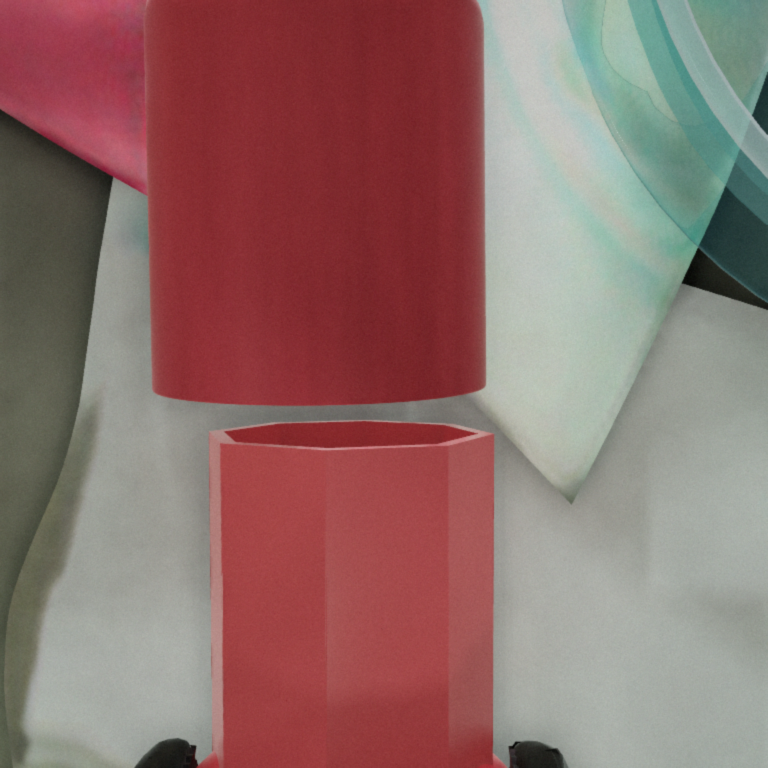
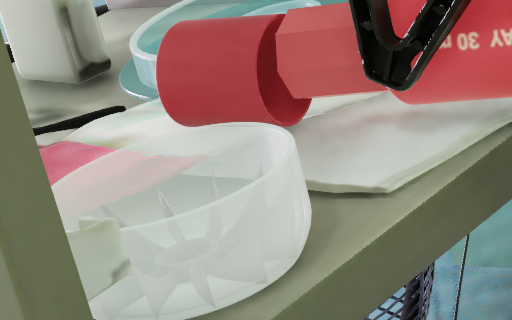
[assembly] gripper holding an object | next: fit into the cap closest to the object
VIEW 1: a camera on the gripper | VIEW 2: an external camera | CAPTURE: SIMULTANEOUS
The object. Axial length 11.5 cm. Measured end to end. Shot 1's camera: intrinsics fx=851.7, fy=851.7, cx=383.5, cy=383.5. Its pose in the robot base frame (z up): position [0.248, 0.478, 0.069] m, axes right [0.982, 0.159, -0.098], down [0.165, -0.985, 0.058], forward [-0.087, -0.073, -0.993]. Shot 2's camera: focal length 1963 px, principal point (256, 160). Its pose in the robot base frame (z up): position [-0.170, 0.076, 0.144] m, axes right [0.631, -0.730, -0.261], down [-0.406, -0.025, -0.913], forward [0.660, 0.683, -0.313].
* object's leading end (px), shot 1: (349, 432)
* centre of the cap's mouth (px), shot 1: (321, 385)
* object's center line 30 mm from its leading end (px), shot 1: (350, 728)
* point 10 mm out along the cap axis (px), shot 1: (323, 480)
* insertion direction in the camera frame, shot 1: [-0.01, -1.00, -0.10]
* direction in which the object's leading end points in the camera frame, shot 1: [0.00, -1.00, -0.05]
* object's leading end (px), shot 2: (301, 54)
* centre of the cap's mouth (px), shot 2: (286, 70)
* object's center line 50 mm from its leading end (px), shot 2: (447, 39)
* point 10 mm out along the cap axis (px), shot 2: (314, 69)
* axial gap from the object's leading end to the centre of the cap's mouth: 4.3 mm
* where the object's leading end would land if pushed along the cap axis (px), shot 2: (288, 54)
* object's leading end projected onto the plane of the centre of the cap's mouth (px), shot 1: (348, 389)
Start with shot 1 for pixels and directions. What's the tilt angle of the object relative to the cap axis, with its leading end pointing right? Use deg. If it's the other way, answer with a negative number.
1
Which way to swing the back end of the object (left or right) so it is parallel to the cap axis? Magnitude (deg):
right, 1°
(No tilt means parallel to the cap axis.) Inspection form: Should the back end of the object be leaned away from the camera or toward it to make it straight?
The back end should be leaned 3° away from the camera.
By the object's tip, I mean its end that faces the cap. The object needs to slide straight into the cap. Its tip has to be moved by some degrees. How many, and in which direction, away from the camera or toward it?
3 degrees, toward the camera.
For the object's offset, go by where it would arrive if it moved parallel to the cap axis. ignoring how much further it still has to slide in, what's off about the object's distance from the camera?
it's too close
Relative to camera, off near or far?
Near
